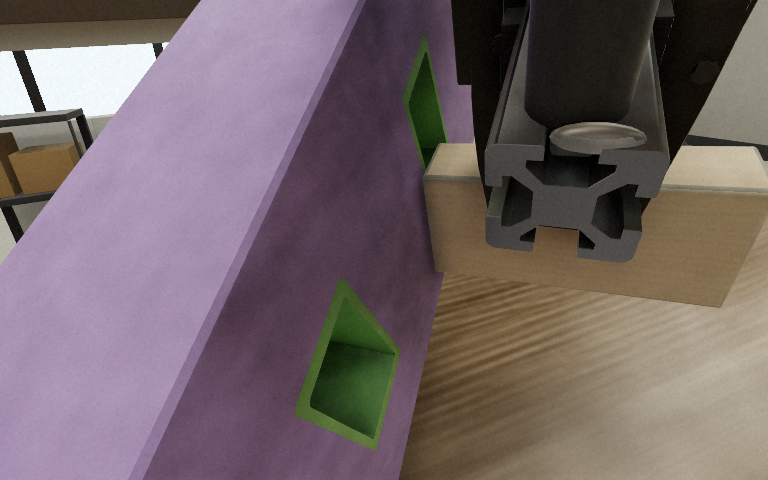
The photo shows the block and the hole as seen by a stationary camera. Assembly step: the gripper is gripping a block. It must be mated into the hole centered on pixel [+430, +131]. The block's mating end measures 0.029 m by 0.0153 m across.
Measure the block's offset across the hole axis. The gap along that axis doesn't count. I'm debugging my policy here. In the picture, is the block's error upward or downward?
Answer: Downward

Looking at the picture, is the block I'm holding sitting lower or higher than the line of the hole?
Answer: lower

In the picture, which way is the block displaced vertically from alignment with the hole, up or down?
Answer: Down

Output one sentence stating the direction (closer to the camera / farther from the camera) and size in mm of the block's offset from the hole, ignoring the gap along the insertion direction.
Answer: The block is 7 mm farther from the camera.
